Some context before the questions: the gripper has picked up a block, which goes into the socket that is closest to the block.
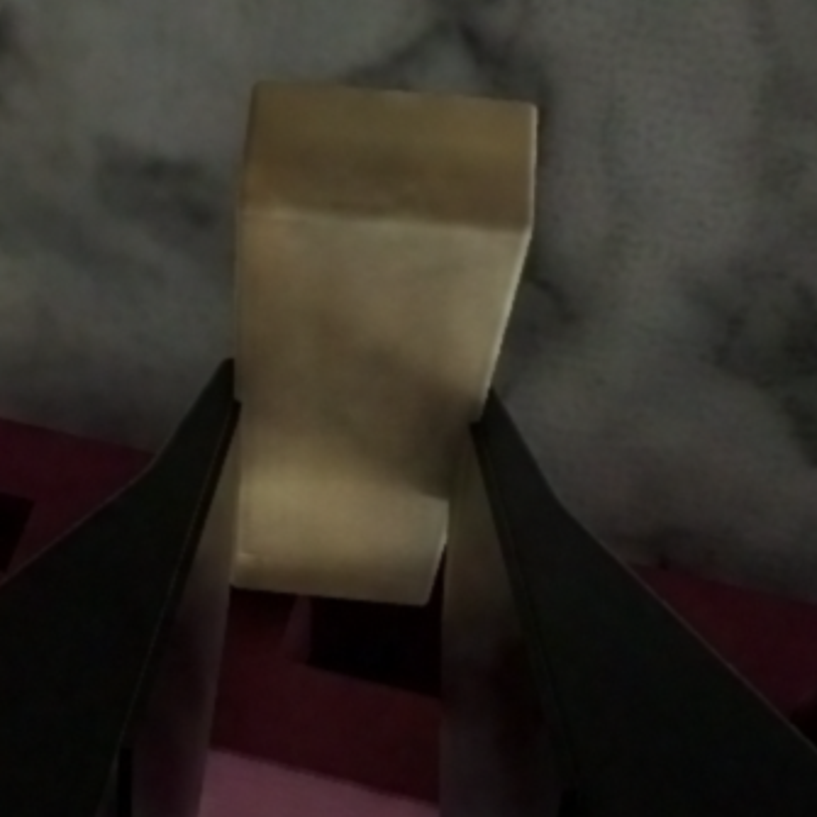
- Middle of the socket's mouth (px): [396, 627]
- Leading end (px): [333, 548]
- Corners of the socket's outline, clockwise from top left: [311, 550], [514, 598], [487, 710], [277, 657]
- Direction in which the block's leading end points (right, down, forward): [0.01, 0.43, 0.90]
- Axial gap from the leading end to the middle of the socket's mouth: 5.1 mm
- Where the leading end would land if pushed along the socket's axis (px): [332, 568]
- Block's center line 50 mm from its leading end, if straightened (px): [339, 298]

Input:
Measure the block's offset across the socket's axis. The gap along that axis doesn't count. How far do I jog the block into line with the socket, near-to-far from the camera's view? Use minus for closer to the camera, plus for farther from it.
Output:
-8.0 mm

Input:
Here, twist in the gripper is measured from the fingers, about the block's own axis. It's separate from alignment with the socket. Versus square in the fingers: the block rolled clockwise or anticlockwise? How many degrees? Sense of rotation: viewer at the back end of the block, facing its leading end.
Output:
Clockwise, 0.7°

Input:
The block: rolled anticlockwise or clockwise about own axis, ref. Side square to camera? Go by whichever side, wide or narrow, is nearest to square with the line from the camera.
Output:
Anticlockwise

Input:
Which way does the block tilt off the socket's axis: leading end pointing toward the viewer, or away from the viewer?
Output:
Away

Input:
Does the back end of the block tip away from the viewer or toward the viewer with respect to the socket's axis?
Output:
Toward

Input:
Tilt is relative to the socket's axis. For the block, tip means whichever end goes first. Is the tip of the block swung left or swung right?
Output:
It's swung left.

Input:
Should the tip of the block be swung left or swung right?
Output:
It should be swung right.

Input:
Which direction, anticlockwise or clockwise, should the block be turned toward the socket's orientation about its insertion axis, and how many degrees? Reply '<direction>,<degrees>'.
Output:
clockwise,10.5
